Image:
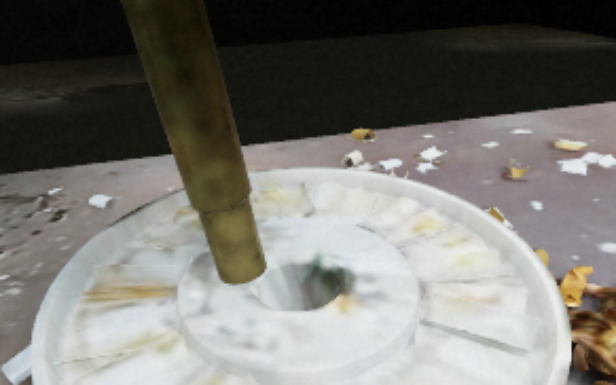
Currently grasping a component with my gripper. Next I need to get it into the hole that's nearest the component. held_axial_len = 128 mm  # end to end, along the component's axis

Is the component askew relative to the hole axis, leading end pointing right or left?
Right
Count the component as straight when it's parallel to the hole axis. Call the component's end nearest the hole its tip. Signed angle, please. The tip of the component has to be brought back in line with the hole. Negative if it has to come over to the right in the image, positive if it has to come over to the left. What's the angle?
8°
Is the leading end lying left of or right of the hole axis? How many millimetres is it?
14.2 mm left
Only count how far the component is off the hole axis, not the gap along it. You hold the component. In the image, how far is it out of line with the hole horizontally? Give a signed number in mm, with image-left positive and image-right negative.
+14.2 mm
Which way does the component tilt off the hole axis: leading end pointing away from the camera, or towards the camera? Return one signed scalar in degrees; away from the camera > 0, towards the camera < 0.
-5
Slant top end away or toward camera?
toward
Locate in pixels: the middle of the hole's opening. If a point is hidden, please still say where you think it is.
(297,278)
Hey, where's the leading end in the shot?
(243,271)
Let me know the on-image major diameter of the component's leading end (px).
50
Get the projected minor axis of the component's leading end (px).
25
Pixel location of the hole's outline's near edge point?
(302,310)
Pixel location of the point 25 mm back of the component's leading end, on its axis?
(217,185)
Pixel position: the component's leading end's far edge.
(243,258)
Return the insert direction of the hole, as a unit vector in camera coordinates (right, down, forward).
[0.04, 0.80, 0.59]
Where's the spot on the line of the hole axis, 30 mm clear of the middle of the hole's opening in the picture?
(292,178)
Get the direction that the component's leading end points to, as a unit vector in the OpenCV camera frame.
[0.19, 0.83, 0.52]
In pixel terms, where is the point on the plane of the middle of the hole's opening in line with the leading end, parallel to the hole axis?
(244,280)
